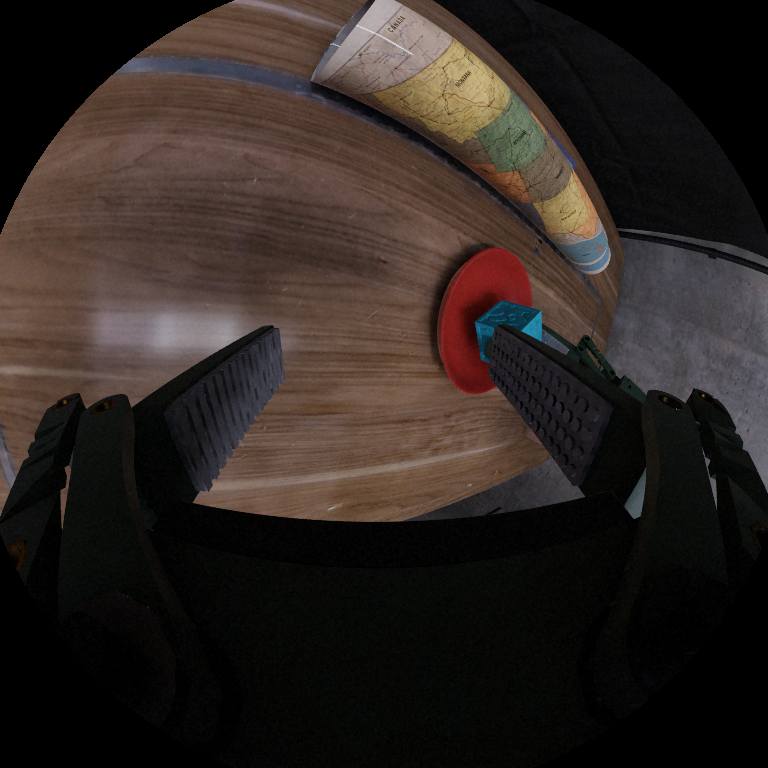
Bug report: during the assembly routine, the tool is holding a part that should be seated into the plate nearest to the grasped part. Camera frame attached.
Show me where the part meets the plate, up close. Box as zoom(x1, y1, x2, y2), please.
zoom(290, 200, 600, 510)
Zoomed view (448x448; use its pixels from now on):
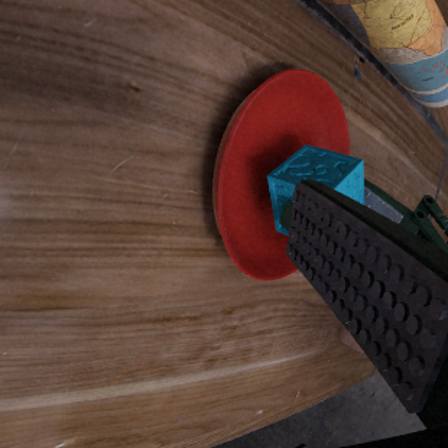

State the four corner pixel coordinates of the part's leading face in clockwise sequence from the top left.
(266, 175), (305, 144), (311, 197), (276, 231)

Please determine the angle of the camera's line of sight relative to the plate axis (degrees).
56°

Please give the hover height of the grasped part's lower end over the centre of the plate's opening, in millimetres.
4.3 mm

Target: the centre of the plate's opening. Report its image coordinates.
(297, 179)

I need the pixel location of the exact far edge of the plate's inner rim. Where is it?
(343, 193)

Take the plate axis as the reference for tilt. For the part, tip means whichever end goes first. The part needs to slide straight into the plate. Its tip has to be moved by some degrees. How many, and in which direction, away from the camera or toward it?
3 degrees, away from the camera.

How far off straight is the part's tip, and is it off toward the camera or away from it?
3°, toward the camera

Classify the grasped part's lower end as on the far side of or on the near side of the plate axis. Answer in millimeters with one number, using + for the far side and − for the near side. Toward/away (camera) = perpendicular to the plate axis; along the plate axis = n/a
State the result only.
-11.7

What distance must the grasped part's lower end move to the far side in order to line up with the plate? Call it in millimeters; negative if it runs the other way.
11.7

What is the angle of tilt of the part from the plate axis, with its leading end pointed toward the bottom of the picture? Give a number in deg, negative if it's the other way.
-1

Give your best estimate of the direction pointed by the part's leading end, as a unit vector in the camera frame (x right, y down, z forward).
[-0.57, -0.37, 0.73]

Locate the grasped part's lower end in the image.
(291, 187)

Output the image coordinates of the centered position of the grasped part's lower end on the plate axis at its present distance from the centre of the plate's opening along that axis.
(301, 180)
